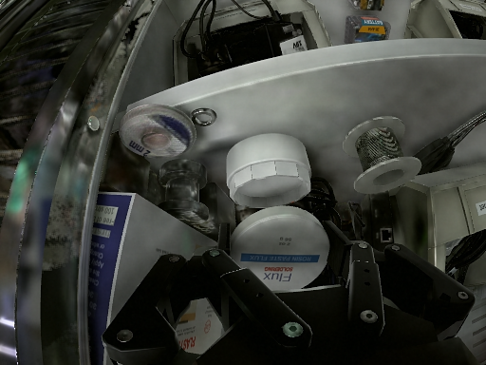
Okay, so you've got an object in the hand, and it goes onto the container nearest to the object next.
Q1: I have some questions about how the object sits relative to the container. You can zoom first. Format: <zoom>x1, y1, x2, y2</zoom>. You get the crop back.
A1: <zoom>180, 130, 380, 330</zoom>
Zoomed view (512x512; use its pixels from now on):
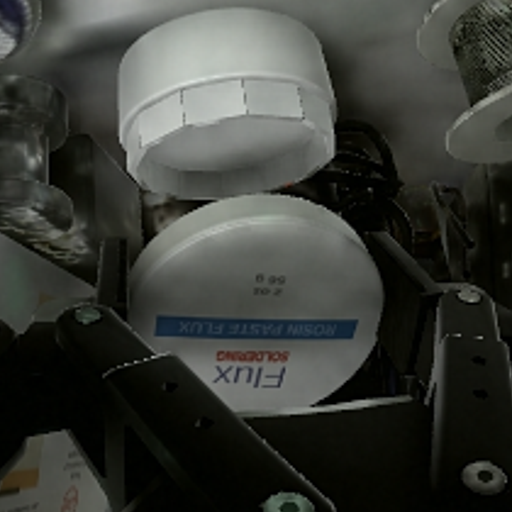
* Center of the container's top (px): (233, 163)

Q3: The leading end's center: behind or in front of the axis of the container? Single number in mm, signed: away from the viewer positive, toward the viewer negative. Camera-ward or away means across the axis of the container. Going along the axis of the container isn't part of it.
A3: -0.4

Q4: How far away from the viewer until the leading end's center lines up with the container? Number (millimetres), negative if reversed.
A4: 0.4
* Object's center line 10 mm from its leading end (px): (256, 328)
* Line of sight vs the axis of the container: 67.4°
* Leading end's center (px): (249, 303)

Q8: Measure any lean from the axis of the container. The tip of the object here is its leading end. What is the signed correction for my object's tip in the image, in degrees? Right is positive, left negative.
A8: 5.3°
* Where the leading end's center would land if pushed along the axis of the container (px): (232, 163)
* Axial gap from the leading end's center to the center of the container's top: 38.6 mm
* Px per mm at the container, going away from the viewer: 1.4

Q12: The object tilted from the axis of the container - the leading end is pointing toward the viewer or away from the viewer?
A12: Away

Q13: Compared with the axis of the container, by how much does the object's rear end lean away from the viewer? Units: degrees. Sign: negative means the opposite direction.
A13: -42.0
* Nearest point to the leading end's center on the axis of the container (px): (250, 303)
